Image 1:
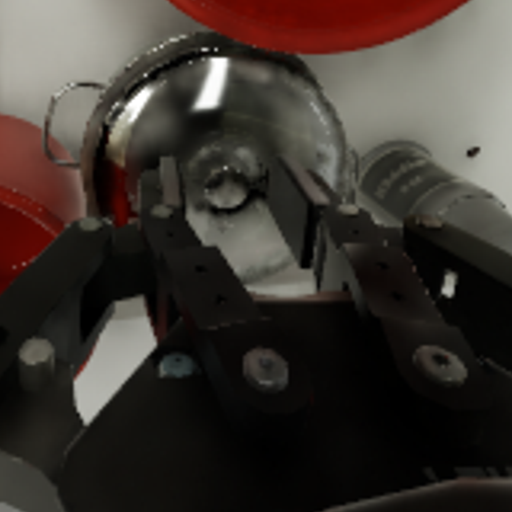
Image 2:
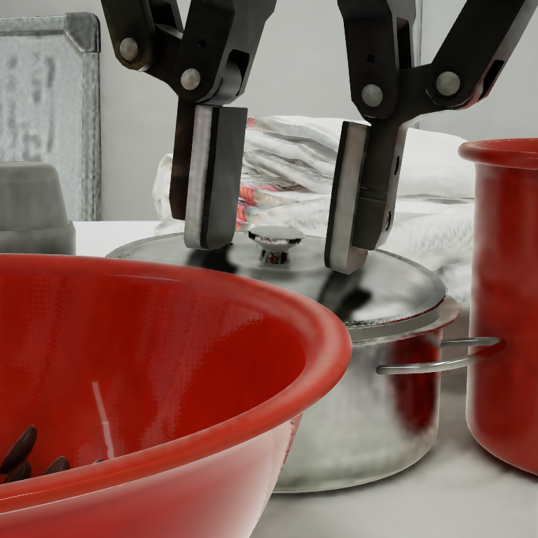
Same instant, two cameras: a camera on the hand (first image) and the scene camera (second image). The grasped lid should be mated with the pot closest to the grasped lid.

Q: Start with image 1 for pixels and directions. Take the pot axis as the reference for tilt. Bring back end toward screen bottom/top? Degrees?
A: Toward screen bottom, 4°
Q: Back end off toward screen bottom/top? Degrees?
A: Toward screen top, 4°
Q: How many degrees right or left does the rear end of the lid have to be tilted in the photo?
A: 6° right.
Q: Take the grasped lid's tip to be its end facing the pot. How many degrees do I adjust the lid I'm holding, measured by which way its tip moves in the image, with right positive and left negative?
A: -6°
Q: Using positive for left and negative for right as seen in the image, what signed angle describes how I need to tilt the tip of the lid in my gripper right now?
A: 6°
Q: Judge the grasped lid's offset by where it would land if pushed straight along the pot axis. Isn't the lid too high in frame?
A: No
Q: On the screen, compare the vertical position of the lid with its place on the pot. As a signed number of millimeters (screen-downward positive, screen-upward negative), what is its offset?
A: +2.1 mm
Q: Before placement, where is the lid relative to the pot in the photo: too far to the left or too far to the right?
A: It's too far to the right.
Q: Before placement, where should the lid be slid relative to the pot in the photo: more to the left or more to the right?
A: It should be slid more to the left.
